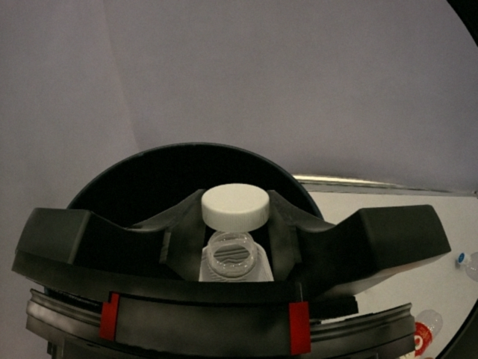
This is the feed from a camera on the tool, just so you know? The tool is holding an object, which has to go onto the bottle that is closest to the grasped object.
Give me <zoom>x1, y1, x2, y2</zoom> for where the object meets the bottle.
<zoom>170, 170, 300, 300</zoom>
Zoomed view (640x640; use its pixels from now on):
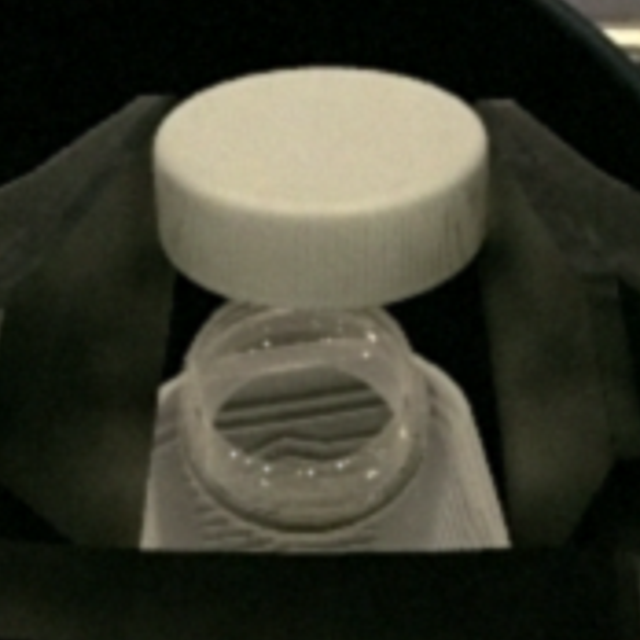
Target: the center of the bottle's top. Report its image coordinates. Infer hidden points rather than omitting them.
[299, 371]
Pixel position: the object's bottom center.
[322, 220]
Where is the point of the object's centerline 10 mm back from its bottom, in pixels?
[320, 147]
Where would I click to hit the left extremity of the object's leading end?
[160, 224]
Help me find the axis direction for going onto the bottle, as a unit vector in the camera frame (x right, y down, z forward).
[0.00, 0.72, 0.69]
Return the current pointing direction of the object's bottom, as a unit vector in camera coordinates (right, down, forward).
[0.01, 0.93, 0.36]
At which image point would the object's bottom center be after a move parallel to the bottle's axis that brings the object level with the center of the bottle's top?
[326, 380]
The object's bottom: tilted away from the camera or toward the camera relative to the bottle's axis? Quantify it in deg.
23° toward
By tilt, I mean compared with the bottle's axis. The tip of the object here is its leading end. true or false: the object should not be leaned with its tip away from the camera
false
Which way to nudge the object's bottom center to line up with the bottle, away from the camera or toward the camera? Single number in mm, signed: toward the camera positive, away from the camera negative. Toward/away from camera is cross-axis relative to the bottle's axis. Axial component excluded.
-2
